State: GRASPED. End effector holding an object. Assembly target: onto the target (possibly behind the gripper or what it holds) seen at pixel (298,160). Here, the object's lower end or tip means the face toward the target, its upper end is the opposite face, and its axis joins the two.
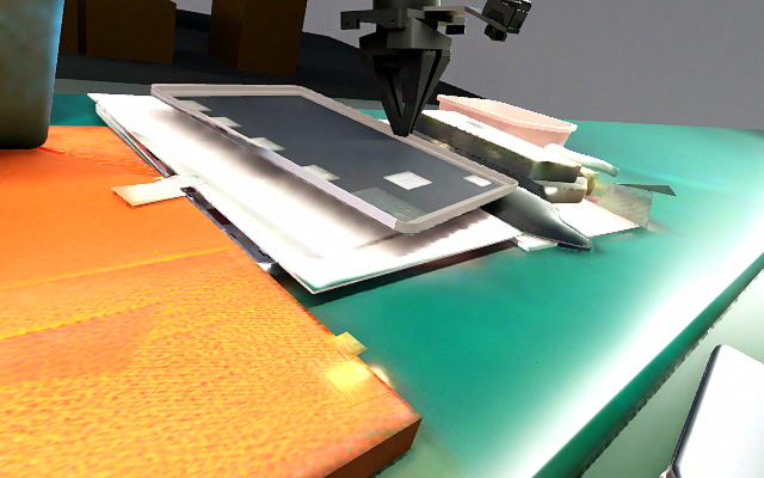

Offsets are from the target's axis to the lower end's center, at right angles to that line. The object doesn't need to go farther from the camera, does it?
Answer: No, it doesn't.
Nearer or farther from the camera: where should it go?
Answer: nearer
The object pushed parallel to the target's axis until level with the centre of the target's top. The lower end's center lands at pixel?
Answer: (331, 162)
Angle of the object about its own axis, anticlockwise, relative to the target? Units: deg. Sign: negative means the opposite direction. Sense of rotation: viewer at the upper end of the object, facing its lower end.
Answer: 9
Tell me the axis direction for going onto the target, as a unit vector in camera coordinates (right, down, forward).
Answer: [-0.25, 0.87, 0.43]
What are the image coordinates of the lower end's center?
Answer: (335, 144)
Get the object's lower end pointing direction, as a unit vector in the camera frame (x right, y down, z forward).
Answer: [-0.24, 0.86, 0.44]
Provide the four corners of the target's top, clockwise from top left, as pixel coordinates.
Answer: (87, 92), (289, 102), (526, 233), (317, 296)
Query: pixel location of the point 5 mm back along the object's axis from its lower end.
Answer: (336, 138)
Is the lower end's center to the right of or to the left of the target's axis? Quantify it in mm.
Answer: right, 26.3 mm
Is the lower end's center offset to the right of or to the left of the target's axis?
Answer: right
